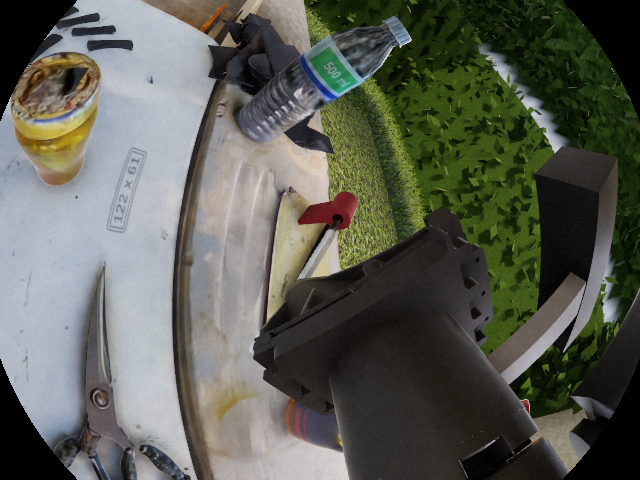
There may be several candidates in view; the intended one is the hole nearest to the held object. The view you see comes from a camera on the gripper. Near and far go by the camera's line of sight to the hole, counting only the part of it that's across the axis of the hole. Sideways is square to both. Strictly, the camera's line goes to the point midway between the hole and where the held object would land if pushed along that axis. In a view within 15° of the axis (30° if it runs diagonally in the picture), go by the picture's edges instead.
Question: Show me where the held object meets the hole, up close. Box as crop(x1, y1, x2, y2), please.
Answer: crop(280, 160, 380, 260)
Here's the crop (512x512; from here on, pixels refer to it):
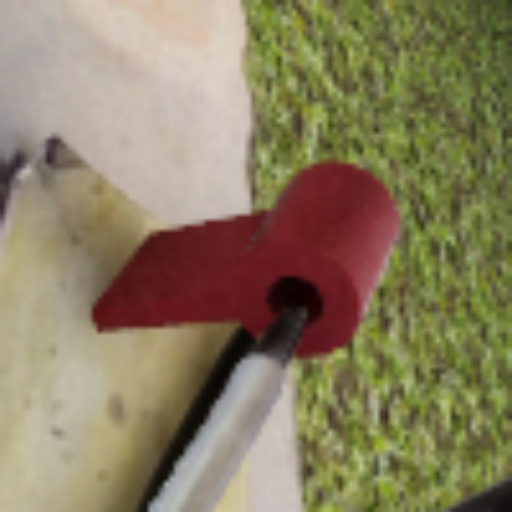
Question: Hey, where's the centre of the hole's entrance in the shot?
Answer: (294, 301)
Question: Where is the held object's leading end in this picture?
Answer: (299, 311)
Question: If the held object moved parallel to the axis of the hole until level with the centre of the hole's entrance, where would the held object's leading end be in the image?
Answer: (301, 306)
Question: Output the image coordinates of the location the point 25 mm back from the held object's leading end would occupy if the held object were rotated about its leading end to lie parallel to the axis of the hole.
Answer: (262, 381)
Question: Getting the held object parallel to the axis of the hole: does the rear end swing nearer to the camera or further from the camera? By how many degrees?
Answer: 2.1° nearer
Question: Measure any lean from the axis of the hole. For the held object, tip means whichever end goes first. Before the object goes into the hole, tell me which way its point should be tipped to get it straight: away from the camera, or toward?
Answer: Away
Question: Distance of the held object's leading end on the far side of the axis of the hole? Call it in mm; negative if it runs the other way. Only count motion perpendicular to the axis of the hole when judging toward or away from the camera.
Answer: 0.3
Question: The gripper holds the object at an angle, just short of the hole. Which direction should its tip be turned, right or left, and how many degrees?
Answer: Left, 2.5 degrees
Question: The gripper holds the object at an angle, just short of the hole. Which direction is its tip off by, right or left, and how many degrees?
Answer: Right, 2.5 degrees
